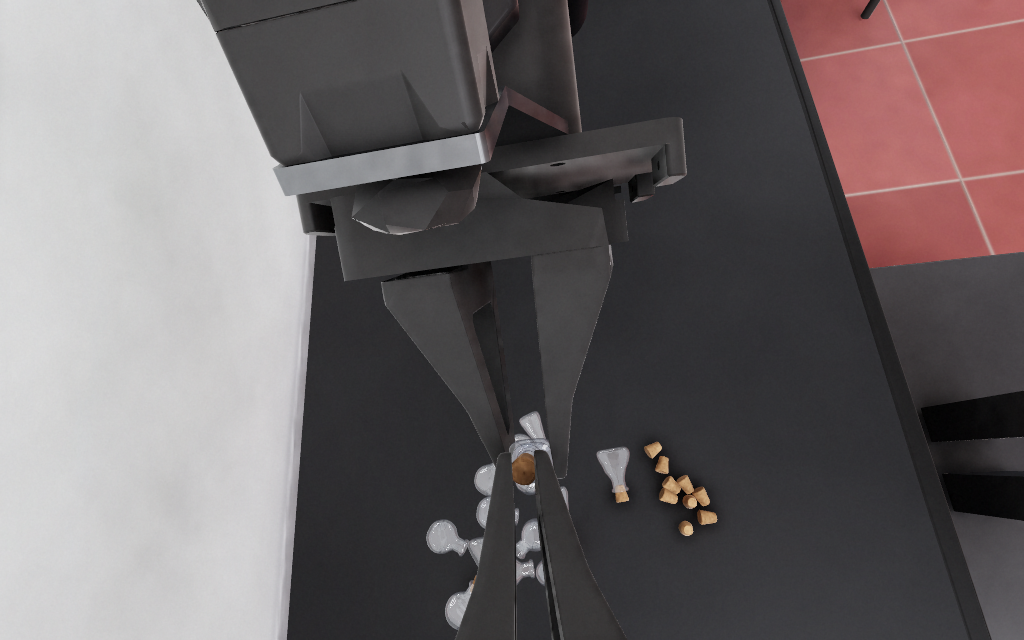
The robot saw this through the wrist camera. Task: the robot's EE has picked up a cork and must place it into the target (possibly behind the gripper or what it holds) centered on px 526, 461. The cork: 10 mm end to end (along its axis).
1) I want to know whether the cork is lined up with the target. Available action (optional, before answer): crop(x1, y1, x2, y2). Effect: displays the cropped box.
crop(480, 410, 580, 510)
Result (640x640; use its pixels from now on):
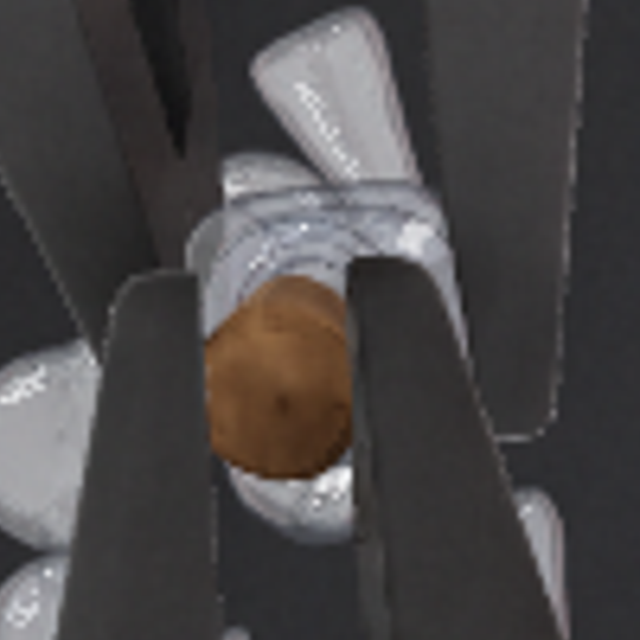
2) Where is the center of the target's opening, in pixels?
x=300, y=330
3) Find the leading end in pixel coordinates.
x=300, y=324
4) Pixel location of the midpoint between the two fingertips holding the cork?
x=273, y=307
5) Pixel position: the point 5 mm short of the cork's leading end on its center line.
x=286, y=364
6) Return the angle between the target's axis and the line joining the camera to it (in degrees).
8
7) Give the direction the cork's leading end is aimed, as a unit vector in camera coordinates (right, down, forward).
[0.16, -0.06, 0.99]
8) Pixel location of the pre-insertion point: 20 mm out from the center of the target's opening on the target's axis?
x=234, y=329
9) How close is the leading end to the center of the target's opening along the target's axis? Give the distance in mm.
Hard to tell when looking along the axis: roughly 0 to 9 mm. A side view would help.
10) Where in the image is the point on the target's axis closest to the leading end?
x=287, y=330
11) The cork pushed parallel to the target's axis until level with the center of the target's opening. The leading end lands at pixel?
x=312, y=324
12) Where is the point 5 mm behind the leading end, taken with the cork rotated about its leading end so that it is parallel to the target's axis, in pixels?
x=284, y=324
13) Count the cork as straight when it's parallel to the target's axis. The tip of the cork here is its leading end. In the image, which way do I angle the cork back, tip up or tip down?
Tip down
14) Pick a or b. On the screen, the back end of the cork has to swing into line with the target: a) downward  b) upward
b
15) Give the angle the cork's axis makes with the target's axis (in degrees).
21
